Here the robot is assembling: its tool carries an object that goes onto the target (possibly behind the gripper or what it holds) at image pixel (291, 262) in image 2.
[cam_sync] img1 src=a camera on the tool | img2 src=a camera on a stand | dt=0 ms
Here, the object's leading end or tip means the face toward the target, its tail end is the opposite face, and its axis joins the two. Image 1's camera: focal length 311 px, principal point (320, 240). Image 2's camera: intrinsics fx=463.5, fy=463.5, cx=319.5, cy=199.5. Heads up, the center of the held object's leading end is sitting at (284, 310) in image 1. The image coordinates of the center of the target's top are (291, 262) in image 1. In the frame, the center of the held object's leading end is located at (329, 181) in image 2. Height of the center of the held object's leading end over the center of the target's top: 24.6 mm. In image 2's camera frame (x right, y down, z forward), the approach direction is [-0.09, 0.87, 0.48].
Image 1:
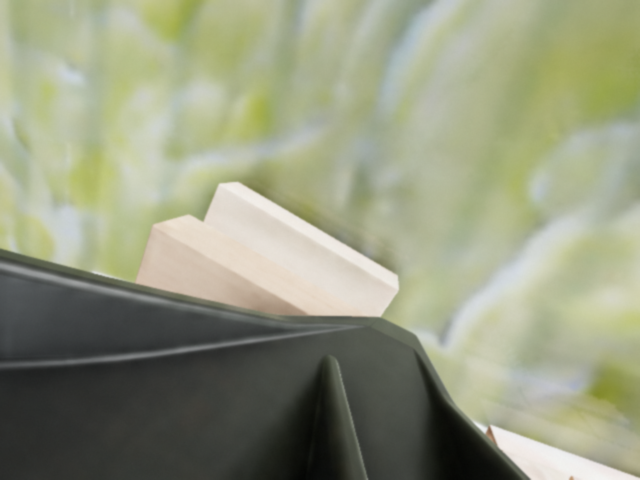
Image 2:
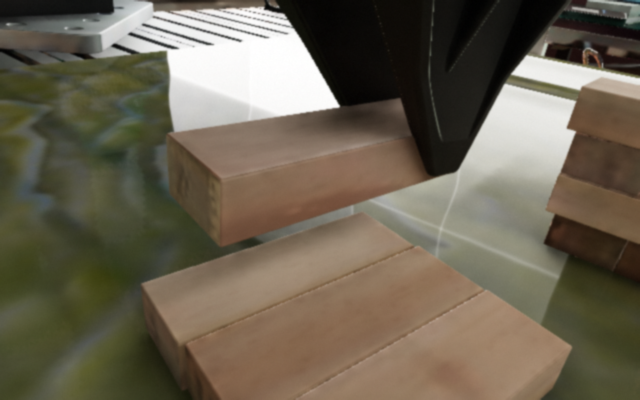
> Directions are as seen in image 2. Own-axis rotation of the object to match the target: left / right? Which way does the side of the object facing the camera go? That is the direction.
left
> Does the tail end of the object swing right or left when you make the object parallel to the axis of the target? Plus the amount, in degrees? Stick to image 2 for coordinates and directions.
left, 1 degree
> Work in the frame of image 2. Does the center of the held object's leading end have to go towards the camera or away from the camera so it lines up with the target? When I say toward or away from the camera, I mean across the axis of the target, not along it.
towards
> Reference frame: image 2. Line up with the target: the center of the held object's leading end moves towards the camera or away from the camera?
towards
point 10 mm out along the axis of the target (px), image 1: (282, 271)
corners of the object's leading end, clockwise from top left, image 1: (188, 213), (421, 344), (377, 404), (165, 280)
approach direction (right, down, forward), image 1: [0.22, -0.23, 0.95]
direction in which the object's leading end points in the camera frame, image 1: [0.21, -0.25, 0.94]
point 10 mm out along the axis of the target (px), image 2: (293, 232)
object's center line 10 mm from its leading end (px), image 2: (334, 145)
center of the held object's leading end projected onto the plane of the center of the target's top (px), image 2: (320, 259)
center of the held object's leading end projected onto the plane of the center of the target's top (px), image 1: (306, 280)
